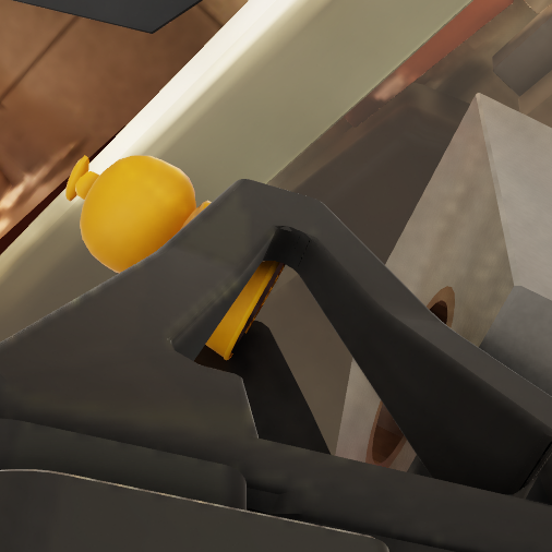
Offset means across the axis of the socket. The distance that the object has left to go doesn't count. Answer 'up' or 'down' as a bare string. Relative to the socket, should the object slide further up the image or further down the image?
down
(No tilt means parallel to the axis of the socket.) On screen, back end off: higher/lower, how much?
Higher, 4°
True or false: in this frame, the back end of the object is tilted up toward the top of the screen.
True
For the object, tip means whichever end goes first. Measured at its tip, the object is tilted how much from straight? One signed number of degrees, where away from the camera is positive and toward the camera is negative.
-4°
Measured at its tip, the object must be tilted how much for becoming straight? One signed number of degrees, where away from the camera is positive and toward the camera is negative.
+4°
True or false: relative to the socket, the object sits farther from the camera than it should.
False
